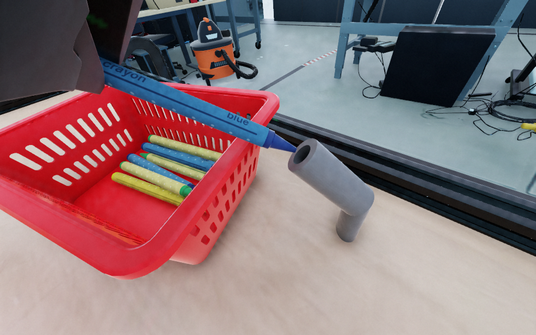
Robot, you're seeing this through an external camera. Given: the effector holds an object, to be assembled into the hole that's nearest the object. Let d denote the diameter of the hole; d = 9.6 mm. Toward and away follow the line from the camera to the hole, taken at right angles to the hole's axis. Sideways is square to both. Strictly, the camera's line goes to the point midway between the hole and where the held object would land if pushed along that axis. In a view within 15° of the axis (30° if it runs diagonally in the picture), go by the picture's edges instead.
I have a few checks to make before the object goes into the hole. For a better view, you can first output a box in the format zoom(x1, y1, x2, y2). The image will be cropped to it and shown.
zoom(230, 70, 340, 180)
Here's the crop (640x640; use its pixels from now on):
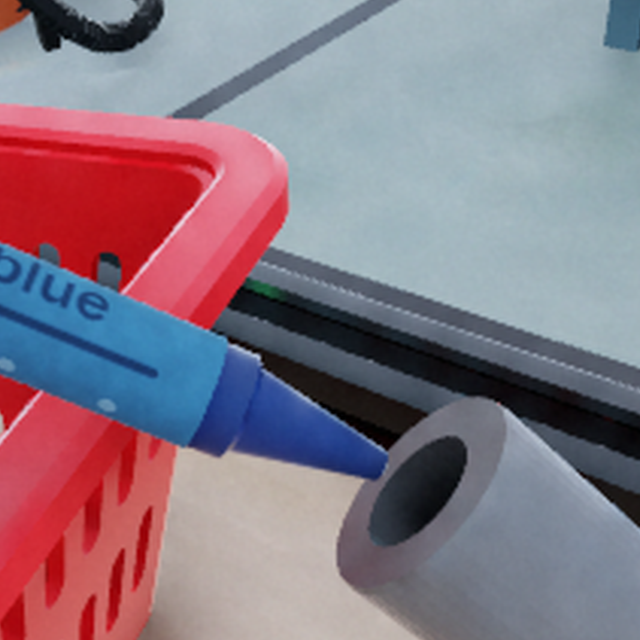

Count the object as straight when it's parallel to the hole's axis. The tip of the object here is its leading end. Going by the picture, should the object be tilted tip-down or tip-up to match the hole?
tip-down

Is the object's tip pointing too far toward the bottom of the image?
No

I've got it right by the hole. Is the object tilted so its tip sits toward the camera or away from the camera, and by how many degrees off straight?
Tip toward the camera, 7°

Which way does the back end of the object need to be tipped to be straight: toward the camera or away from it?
The back end needs to be tipped toward the camera.

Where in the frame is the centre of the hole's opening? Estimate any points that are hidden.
(416, 491)

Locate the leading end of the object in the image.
(385, 468)

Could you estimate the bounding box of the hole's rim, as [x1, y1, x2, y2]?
[368, 435, 467, 547]

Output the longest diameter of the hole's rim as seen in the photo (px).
136 px

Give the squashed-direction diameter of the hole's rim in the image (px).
61 px

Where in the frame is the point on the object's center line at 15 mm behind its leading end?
(190, 388)

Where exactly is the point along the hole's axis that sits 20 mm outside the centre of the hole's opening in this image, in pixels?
(202, 315)

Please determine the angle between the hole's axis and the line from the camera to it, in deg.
63°

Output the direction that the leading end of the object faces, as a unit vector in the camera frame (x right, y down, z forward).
[0.92, 0.35, 0.20]

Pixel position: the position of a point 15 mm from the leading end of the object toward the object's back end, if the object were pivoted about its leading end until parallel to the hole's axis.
(226, 337)

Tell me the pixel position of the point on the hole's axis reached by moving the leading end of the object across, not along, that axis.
(388, 468)

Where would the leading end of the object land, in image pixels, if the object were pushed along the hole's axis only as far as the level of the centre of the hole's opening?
(413, 490)

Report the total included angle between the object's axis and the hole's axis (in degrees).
17°
